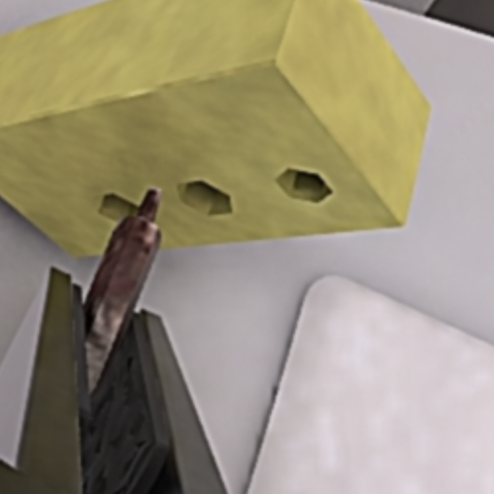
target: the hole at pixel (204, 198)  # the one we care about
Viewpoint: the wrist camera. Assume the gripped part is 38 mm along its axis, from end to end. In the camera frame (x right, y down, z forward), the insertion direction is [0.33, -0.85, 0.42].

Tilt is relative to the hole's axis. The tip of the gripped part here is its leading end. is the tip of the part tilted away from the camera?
no
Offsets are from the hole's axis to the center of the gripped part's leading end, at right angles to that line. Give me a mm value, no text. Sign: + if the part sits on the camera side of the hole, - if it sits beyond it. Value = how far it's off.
4.6
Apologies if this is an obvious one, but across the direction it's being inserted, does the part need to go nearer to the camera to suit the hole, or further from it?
further
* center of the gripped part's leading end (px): (155, 190)
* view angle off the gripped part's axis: 70°
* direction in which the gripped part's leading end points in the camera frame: [0.36, -0.89, 0.28]
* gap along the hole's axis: 4.4 mm
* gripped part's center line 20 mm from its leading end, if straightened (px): (118, 290)
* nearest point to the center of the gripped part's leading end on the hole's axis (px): (197, 219)
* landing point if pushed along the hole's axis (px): (163, 169)
